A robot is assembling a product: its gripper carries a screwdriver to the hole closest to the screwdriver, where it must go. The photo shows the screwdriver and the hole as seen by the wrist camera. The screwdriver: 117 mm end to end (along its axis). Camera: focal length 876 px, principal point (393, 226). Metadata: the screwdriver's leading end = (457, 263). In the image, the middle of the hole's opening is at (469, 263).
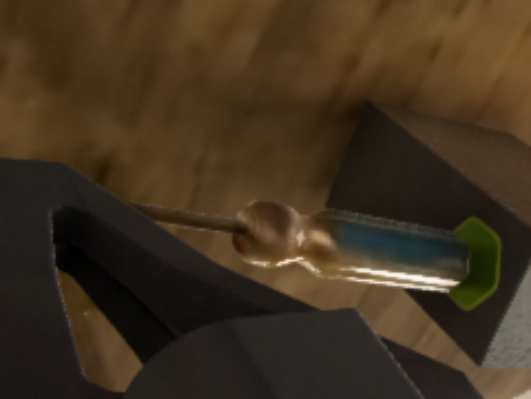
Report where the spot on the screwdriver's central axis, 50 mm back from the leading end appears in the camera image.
(271, 234)

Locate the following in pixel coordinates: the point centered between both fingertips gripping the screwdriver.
(24, 177)

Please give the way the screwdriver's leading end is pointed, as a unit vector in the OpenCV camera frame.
[0.75, 0.14, 0.64]

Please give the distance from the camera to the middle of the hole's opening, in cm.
19.9 cm

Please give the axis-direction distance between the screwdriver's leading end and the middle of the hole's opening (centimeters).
0.22 cm

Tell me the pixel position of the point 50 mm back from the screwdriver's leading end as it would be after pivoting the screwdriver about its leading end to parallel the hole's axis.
(265, 243)

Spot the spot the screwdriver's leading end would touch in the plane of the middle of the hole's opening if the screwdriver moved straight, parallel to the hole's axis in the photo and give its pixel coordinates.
(464, 263)

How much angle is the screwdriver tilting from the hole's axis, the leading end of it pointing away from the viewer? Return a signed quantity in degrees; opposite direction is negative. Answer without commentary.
+1.9

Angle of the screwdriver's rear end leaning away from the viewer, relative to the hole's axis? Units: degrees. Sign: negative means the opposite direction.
-1.9

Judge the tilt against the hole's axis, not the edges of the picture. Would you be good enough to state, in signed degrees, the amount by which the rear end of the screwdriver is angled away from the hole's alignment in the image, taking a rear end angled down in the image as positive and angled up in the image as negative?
-2.0°

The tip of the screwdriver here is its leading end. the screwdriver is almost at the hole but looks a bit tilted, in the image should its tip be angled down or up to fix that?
its tip should be angled up.
